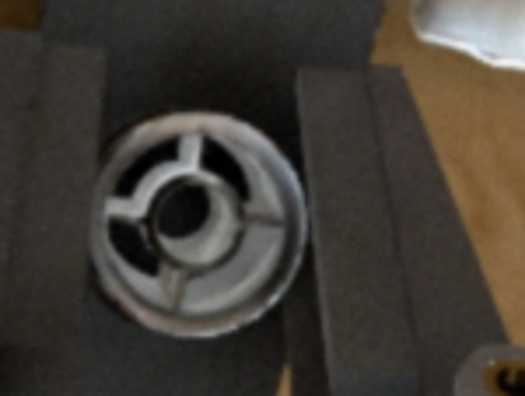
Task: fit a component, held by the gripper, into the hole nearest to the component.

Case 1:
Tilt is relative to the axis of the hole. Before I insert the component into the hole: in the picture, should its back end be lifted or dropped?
Dropped

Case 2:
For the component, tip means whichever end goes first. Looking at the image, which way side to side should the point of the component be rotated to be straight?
Right

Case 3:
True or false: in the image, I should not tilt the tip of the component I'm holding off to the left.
True

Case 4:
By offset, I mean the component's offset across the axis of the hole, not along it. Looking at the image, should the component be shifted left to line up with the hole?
Yes

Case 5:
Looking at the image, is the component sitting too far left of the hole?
No

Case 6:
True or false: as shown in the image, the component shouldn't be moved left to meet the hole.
False

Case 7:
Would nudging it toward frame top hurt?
Yes

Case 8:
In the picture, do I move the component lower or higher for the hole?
Move it lower in the picture.

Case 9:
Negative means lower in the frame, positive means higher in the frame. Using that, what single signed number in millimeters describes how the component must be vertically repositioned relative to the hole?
-4.0 mm
